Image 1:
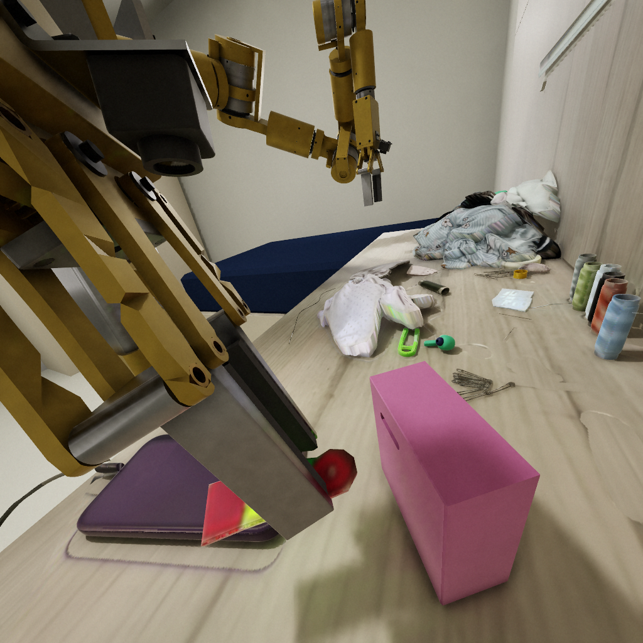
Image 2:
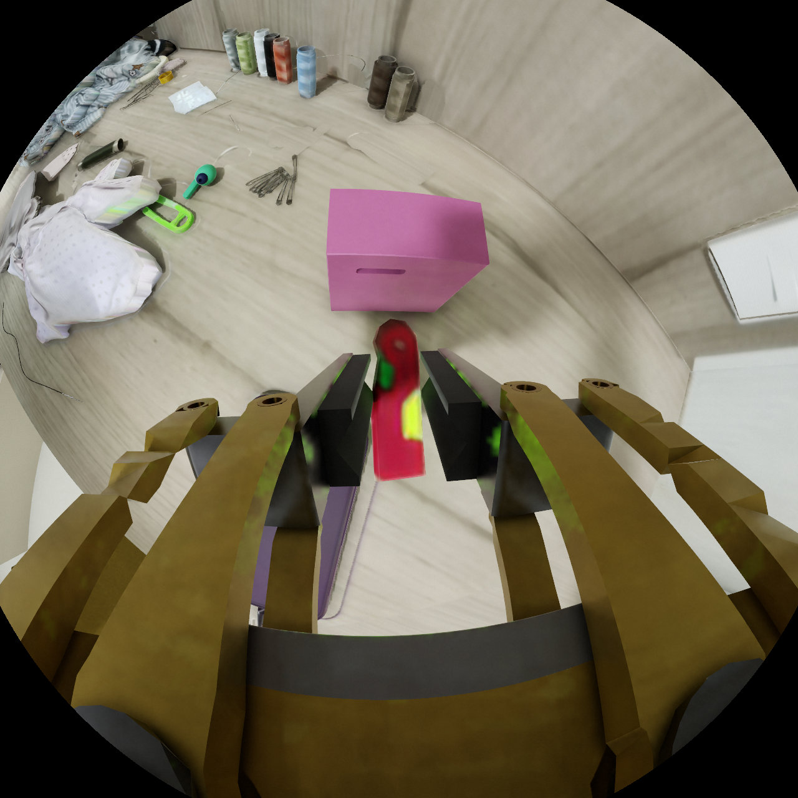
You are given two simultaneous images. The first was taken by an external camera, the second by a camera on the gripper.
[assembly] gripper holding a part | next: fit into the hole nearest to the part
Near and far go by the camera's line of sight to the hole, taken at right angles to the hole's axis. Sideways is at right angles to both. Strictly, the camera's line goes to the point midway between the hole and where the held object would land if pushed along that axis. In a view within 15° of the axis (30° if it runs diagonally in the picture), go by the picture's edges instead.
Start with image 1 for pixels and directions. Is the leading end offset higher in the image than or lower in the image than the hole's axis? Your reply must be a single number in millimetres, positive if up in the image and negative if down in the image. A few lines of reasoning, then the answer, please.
Leading end at (356, 463), hole at (389, 430)
Gap along the axis ≈ 20.5 mm
Pushed straight in, it lands at (396, 451)
Its miss has a component of 22.2 px down in the image
Scale that way ≈ 2.31 px/mm
Offset = 22.2 / 2.31 = 9.6 mm
=> -9.6
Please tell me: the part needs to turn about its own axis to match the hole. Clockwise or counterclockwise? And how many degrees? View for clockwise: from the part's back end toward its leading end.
counterclockwise, 11 degrees
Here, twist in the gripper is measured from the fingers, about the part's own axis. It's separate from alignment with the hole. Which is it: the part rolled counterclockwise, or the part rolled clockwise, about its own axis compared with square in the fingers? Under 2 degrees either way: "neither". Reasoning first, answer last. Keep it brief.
Across its leading end, its midline runs from (352, 454) to (359, 474)
Square in the fingers, that would run from (353, 456) to (359, 472)
So it's rolled about 21° clockwise
=> clockwise
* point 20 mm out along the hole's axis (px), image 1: (350, 442)
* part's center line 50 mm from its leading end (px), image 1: (252, 498)
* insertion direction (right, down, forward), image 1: [0.96, -0.25, 0.09]
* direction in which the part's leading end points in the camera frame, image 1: [0.96, -0.26, 0.10]
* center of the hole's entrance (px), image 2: (380, 271)
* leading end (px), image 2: (394, 319)
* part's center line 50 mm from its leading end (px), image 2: (399, 431)
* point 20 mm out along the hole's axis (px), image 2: (381, 314)
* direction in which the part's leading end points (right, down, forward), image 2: [-0.04, -1.00, -0.02]
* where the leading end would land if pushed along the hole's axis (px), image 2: (393, 277)
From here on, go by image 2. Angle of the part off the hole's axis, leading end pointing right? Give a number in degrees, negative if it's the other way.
-1
